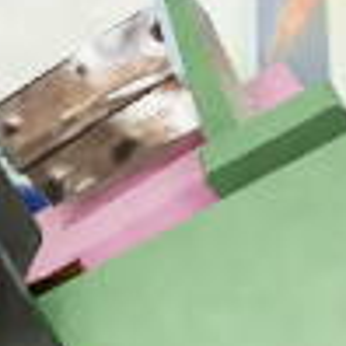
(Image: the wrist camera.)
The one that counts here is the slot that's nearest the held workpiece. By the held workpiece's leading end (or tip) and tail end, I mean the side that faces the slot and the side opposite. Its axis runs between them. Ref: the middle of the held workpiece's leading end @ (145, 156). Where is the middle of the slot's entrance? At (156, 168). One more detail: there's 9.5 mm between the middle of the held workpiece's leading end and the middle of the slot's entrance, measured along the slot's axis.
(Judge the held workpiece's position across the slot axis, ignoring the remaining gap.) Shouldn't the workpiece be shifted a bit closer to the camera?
No
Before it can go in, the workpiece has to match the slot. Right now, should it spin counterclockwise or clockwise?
counterclockwise
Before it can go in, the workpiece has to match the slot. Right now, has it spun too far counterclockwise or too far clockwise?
clockwise
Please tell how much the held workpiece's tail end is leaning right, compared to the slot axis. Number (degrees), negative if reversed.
+1
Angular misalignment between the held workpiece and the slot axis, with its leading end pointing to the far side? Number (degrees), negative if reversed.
-1
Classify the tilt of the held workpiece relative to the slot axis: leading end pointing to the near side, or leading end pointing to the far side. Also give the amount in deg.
Near side, 1 degree
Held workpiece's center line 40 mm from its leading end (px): (70, 52)
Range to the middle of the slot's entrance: 23.5 cm
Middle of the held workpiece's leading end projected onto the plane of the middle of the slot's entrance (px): (163, 179)
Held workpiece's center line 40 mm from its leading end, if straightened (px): (68, 55)
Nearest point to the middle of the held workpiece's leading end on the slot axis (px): (138, 145)
